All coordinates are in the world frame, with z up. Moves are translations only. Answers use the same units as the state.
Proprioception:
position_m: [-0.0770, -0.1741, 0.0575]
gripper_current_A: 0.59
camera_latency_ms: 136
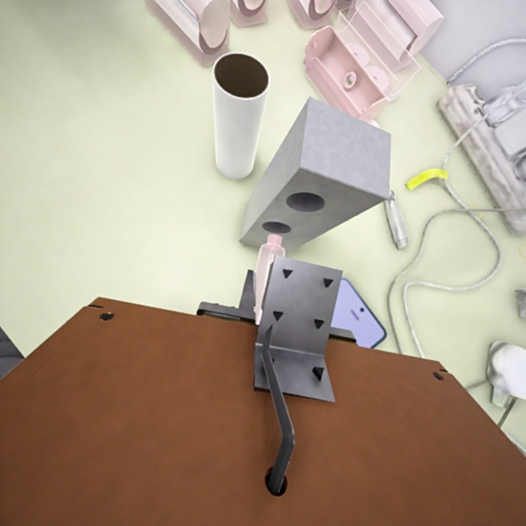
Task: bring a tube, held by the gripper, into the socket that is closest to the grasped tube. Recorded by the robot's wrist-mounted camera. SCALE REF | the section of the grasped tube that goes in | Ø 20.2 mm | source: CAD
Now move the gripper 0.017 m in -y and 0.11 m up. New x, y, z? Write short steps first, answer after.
Now at [-0.0770, -0.1741, 0.0575]
Move by [0.0000, -0.0170, 0.1100]
x: -0.0770 + 0.0000 = -0.0770
y: -0.1741 - 0.0170 = -0.1911
z: 0.0575 + 0.1100 = 0.1675
Answer: [-0.0770, -0.1911, 0.1675]
